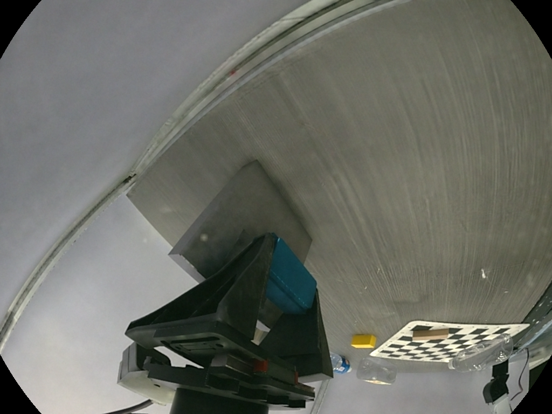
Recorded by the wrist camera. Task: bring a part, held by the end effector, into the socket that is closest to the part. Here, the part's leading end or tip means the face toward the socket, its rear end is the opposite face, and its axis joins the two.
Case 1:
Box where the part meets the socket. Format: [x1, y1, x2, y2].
[170, 200, 330, 360]
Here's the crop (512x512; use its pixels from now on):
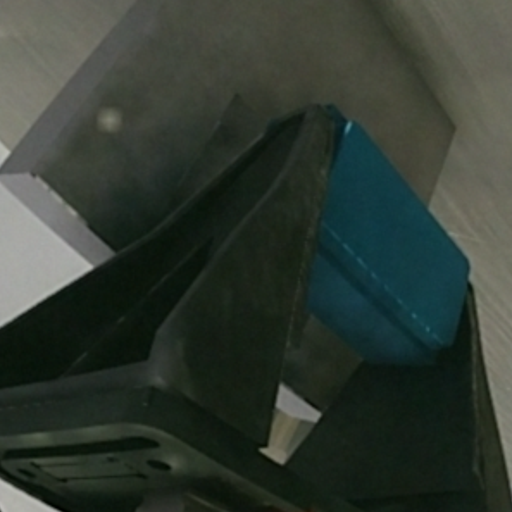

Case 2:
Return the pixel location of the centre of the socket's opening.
(286, 233)

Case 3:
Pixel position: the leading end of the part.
(323, 251)

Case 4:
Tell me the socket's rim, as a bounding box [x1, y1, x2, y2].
[163, 91, 377, 356]

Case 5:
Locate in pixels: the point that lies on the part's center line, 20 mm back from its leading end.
(391, 244)

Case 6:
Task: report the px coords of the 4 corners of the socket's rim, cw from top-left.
(236, 91), (377, 250), (332, 356), (163, 206)

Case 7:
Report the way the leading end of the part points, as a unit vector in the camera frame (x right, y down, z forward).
[-0.78, 0.28, 0.56]

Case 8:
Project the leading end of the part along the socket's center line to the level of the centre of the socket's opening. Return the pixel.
(294, 251)

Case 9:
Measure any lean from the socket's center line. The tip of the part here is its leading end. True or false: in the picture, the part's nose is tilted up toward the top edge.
False

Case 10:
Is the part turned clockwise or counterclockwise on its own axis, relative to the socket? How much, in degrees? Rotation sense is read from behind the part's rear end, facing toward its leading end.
0 deg

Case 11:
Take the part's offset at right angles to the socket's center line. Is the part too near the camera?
No

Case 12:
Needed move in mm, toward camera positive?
3.2 mm

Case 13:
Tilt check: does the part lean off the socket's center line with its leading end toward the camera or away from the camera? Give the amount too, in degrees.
toward, 2 deg

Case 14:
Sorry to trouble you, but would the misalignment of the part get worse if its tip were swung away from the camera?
No
